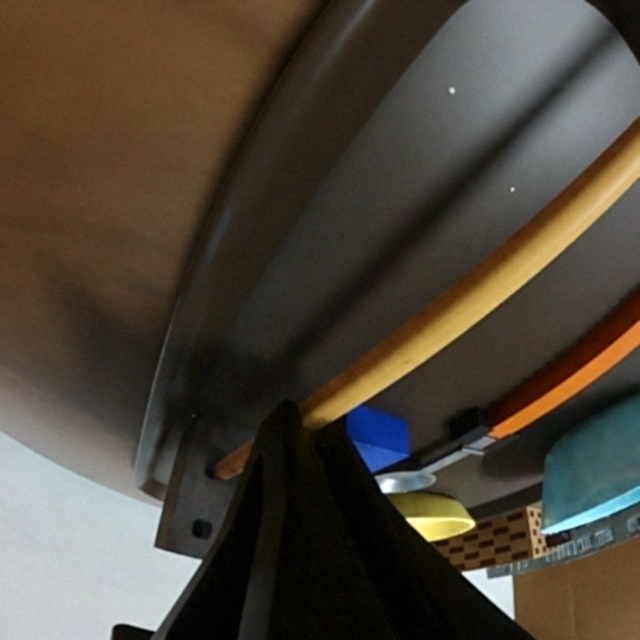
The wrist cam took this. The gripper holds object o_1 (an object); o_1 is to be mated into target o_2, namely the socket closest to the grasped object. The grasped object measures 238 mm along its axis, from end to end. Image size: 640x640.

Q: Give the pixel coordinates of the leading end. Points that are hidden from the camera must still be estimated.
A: x=222, y=471
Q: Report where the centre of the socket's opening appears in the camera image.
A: x=214, y=470
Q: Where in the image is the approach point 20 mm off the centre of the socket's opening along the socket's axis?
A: x=230, y=460
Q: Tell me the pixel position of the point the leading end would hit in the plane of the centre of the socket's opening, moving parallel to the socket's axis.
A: x=221, y=471
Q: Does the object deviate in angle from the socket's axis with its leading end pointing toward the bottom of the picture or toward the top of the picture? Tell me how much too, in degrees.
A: Down, 0.8°
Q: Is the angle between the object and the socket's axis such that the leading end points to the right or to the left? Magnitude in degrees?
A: Left, 0.5°
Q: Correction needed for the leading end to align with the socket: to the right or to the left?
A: Left
